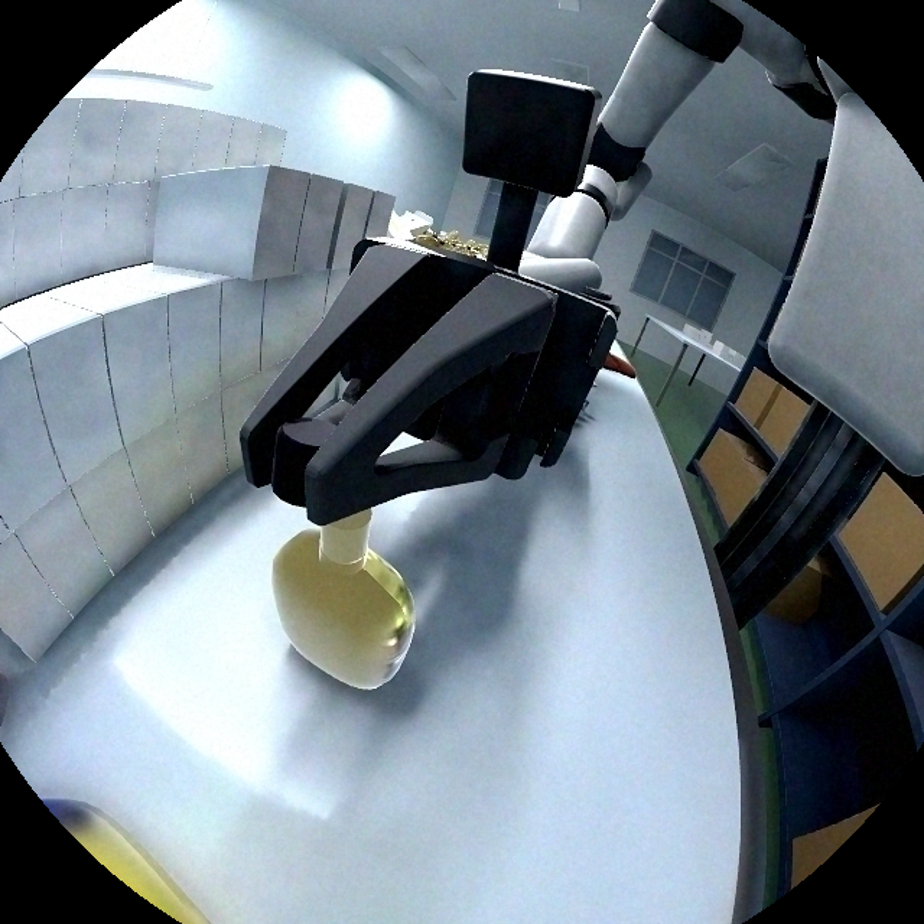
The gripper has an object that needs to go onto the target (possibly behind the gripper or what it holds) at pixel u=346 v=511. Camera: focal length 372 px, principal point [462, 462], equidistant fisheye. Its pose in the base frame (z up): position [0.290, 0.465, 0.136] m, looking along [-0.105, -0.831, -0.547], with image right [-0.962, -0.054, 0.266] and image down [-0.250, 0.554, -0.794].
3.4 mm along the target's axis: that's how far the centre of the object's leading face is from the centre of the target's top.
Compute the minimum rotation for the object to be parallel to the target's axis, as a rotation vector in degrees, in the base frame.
[-10, 3, 0]
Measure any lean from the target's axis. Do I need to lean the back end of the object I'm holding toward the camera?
Yes.
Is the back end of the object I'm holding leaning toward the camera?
No.
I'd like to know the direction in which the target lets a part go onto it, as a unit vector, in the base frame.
[0.00, 0.00, -1.00]
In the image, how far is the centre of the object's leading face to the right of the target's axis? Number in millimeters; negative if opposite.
-9.5
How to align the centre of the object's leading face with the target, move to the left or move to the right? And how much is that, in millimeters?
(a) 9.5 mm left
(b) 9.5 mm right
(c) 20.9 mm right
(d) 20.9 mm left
b
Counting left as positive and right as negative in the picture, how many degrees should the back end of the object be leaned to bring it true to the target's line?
6.2°
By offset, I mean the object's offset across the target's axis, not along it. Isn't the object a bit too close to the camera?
No
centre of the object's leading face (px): [304, 489]
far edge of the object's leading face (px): [306, 471]
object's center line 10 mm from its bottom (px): [311, 448]
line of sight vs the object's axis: 56.9°
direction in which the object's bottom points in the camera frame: [-0.33, 0.86, 0.39]
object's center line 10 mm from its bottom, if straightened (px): [305, 451]
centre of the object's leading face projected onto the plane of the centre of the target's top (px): [304, 500]
